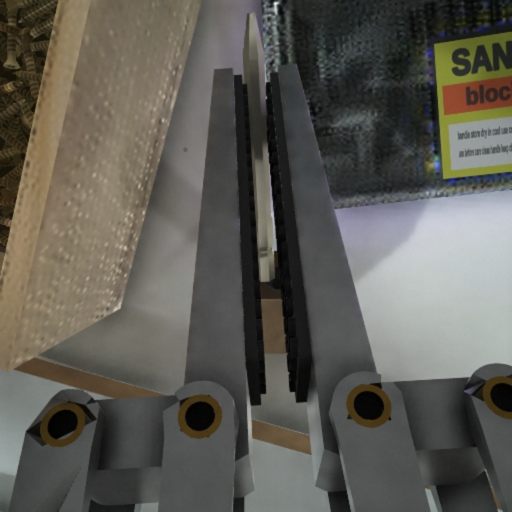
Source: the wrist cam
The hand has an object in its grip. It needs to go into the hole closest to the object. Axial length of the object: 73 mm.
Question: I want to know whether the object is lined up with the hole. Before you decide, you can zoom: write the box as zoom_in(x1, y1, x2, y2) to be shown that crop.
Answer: zoom_in(190, 180, 340, 330)
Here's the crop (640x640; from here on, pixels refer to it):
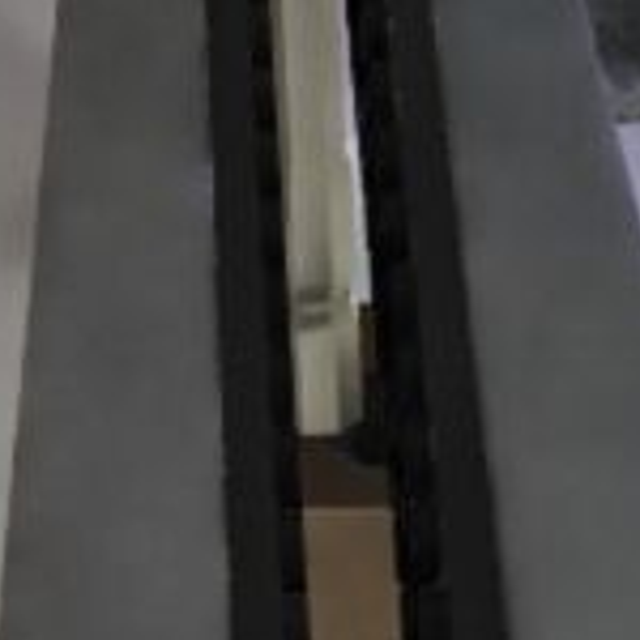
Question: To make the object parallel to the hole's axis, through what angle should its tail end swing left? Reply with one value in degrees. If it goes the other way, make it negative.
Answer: -6
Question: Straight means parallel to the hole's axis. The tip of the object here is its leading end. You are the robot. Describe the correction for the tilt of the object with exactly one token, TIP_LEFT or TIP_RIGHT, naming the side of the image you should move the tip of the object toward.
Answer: TIP_LEFT
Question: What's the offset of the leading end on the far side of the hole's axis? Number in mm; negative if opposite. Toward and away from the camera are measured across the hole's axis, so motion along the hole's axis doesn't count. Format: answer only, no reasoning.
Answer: -1
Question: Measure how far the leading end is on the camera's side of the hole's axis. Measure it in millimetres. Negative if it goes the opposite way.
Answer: +1
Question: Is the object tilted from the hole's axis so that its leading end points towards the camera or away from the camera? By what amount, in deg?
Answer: Towards, 14 degrees
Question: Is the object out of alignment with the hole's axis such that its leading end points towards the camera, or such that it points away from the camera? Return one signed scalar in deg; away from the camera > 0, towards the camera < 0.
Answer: -14
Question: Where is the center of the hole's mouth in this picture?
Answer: (388, 417)
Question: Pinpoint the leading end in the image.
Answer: (320, 411)
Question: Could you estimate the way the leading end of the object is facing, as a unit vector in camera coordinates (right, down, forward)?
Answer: [0.05, 0.86, 0.51]
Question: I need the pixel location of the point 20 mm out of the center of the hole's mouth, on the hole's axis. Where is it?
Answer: (407, 207)
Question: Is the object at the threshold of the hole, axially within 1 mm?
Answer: Yes
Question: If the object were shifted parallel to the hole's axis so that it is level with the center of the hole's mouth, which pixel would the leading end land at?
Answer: (319, 419)
